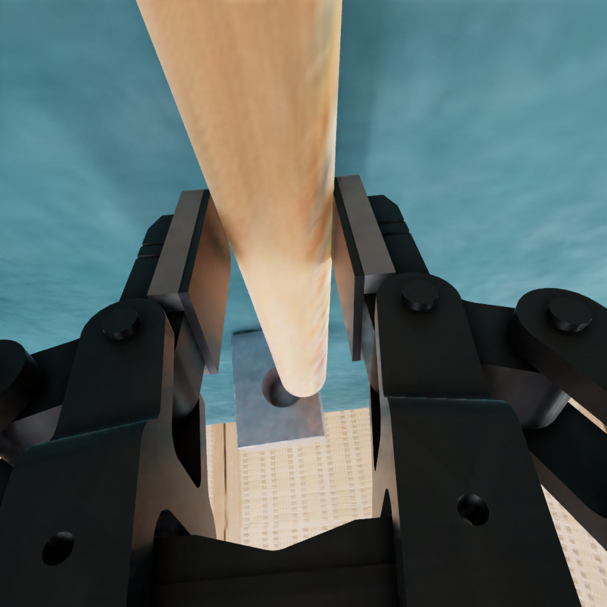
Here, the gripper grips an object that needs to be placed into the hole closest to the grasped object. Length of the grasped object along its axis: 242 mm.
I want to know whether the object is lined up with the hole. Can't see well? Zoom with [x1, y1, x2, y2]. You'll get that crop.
[220, 310, 370, 460]
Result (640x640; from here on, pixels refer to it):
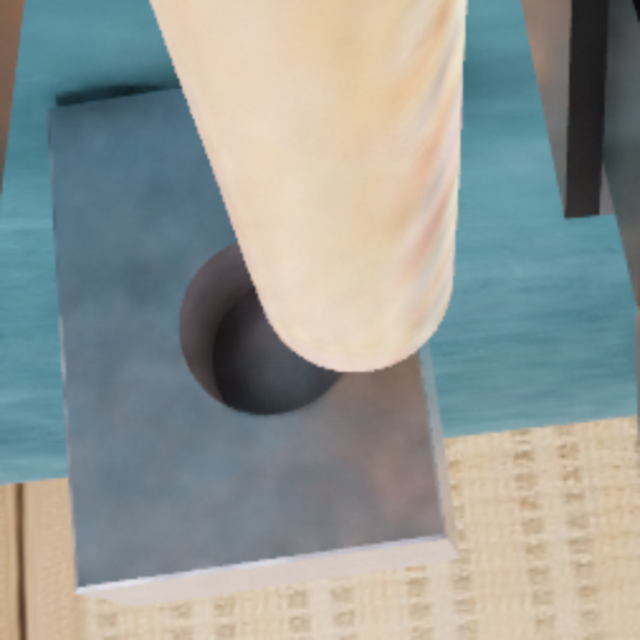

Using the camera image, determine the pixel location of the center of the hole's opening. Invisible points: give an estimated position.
(269, 321)

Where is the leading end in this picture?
(355, 276)

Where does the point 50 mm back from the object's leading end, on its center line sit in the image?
(336, 160)

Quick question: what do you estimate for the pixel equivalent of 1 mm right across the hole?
6.5

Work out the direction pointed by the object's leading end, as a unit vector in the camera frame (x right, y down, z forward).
[0.04, 0.41, 0.91]

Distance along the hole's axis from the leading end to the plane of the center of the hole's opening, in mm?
Hard to tell from nearly end-on: about 21 to 48 mm. A look from the side would settle it.

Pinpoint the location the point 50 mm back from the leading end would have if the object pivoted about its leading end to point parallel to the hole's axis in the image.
(307, 173)

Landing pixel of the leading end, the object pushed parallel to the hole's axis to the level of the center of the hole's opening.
(377, 322)

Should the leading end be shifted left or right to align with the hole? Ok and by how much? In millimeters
left, 16.5 mm

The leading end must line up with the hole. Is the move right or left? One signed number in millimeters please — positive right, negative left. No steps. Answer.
-16.5

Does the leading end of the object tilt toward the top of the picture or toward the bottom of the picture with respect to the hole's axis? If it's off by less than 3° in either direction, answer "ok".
ok

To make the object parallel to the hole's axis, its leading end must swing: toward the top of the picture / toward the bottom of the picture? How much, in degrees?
up, 2°

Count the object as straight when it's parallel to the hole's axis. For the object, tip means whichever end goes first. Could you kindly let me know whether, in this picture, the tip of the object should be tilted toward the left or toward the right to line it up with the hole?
The tip should be tilted toward the right.

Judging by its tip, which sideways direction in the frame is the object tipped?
Left

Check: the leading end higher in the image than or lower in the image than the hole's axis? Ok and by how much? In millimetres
lower, 0.5 mm

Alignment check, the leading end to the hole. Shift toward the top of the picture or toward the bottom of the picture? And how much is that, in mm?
up, 0.5 mm

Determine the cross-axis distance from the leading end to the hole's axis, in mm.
16.5 mm
